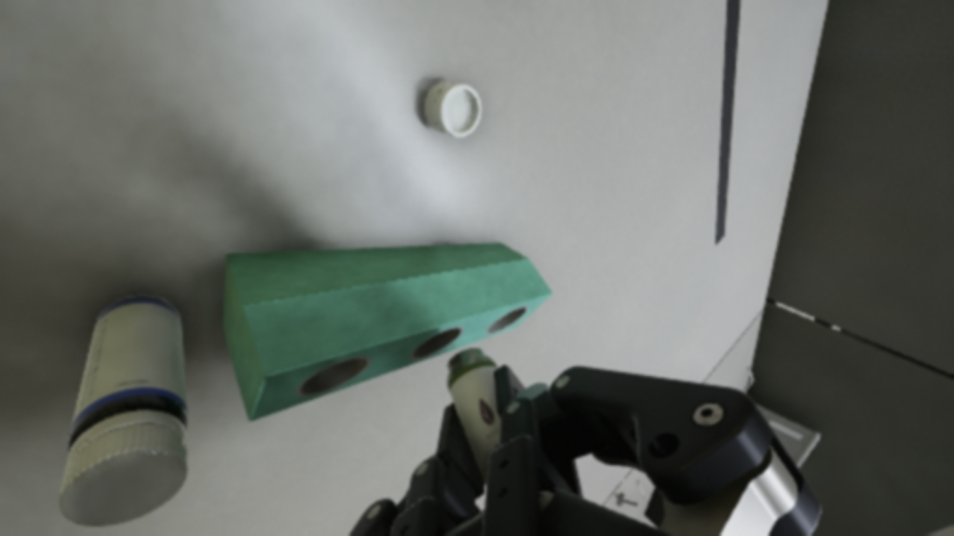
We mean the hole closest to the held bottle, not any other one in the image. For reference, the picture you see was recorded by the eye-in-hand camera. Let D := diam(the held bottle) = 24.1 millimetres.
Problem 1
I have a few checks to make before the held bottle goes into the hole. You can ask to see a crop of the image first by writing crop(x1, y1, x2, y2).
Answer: crop(360, 300, 550, 490)
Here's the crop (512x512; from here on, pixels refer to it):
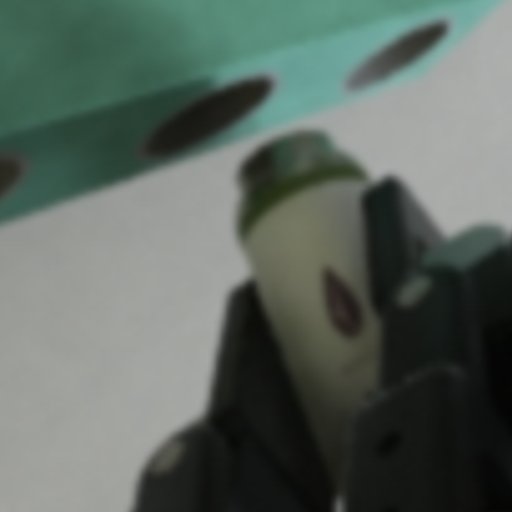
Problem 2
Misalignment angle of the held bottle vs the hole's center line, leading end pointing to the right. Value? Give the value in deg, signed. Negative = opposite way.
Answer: 5
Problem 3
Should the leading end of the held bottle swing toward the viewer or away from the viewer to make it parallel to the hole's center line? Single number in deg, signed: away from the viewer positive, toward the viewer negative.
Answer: -19
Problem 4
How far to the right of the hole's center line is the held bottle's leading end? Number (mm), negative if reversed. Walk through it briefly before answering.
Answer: Leading end at [285, 164], hole at [210, 117]
Gap along the axis ≈ 12.2 mm
Pushed straight in, it lands at [252, 104]
Its miss has a component of 43.1 px to the right
Scale that way ≈ 5.82 px/mm
Offset = 43.1 / 5.82 = 7.4 mm
=> 7.4
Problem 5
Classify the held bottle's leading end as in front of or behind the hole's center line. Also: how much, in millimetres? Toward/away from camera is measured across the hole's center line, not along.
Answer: Unclear from this view: somewhere between 1.0 mm in front and 13.0 mm behind. A closer look or another angle would help.
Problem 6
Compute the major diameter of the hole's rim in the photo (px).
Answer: 147
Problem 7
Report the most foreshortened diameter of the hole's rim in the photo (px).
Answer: 38
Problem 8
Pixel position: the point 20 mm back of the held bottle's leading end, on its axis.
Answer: [330, 265]
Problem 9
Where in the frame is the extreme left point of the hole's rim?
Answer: [145, 154]
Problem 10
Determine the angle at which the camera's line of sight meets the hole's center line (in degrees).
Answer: 75
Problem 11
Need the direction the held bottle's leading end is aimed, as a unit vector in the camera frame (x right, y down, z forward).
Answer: [-0.38, -0.65, 0.66]
